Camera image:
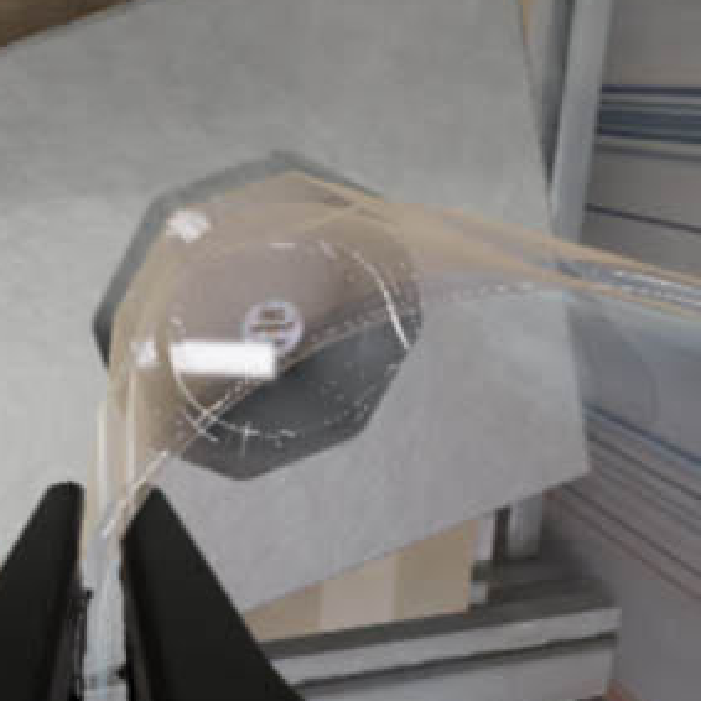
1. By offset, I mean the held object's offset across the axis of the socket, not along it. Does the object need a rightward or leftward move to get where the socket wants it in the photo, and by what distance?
Rightward, 2.5 mm
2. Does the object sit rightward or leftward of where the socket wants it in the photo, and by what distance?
Leftward, 2.5 mm
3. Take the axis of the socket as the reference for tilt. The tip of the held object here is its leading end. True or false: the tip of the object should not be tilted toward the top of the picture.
True
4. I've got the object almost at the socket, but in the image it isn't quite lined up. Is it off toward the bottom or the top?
top
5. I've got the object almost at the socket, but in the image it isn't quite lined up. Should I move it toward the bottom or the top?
bottom
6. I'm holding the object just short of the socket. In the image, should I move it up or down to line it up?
down
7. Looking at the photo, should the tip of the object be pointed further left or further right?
It should be pointed further left.
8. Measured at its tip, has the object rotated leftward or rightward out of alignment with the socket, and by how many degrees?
Rightward, 9°
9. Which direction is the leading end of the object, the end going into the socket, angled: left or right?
right
